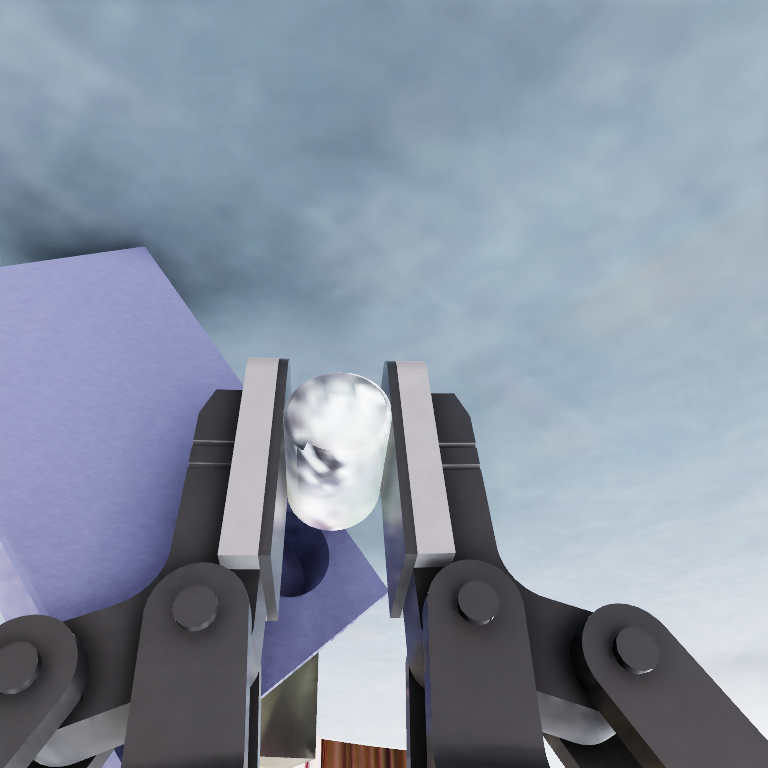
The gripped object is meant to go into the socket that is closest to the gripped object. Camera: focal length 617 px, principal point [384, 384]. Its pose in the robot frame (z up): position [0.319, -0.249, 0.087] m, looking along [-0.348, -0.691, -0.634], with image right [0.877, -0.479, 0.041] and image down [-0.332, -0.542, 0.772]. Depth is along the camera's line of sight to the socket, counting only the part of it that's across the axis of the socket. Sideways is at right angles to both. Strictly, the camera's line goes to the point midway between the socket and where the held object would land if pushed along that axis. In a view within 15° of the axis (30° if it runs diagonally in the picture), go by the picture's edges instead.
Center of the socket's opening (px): [287, 552]
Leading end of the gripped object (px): [334, 489]
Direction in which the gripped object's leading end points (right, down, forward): [-0.10, 0.65, 0.75]
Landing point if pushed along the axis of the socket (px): [288, 539]

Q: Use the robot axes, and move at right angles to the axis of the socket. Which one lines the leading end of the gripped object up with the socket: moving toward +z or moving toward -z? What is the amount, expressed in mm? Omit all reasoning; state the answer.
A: +z, 2.9 mm

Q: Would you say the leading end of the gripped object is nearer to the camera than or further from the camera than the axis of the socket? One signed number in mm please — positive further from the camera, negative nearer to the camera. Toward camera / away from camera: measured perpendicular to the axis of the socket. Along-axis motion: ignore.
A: 2.3

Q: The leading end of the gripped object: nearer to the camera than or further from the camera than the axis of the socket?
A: Further

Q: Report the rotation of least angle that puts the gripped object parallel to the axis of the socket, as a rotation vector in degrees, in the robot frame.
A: [1, -1, -23]

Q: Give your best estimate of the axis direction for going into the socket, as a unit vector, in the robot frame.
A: [-0.84, -0.55, 0.00]

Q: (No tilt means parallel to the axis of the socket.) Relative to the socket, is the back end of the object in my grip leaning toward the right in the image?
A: No
